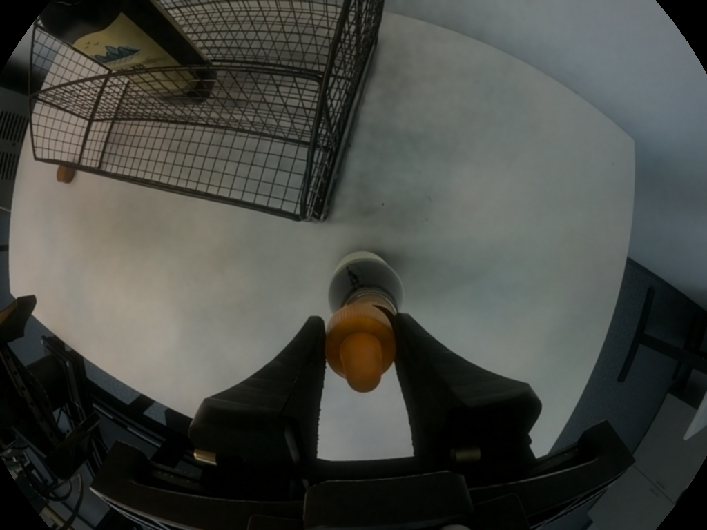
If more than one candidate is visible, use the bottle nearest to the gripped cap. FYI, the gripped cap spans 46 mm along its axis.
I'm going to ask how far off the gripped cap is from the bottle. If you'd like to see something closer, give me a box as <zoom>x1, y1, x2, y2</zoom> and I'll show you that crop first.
<zoom>270, 230, 420, 380</zoom>
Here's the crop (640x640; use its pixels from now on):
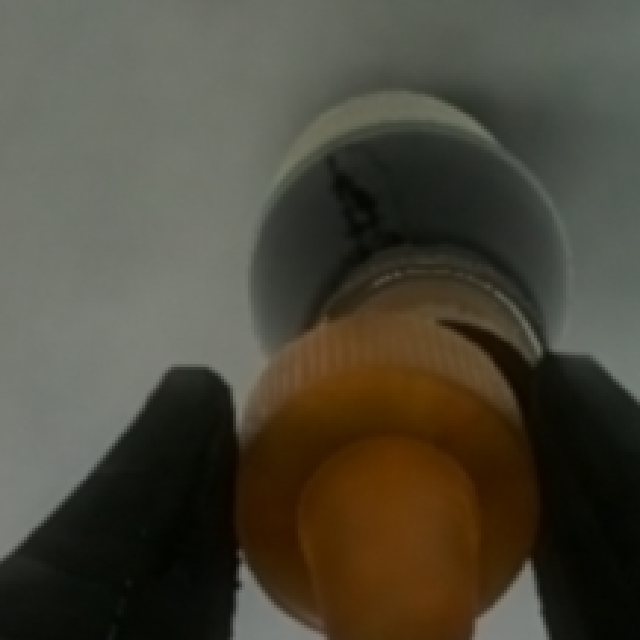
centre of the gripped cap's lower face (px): [380, 447]
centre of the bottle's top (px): [438, 426]
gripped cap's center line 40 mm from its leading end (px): [399, 617]
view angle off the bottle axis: 20.7°
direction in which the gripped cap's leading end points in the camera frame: [-0.02, -0.10, 1.00]
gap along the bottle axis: 3.9 mm
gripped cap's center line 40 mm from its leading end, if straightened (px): [392, 627]
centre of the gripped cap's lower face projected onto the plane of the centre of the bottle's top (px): [379, 435]
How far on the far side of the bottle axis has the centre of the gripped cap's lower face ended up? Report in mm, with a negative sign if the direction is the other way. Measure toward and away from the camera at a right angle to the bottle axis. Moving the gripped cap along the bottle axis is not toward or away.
0.2
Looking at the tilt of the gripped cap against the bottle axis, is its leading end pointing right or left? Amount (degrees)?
left, 1.0°
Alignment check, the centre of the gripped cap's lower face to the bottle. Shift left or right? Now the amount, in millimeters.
right, 6.8 mm
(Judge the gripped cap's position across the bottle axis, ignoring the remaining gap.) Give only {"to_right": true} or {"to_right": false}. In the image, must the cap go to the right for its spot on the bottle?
{"to_right": true}
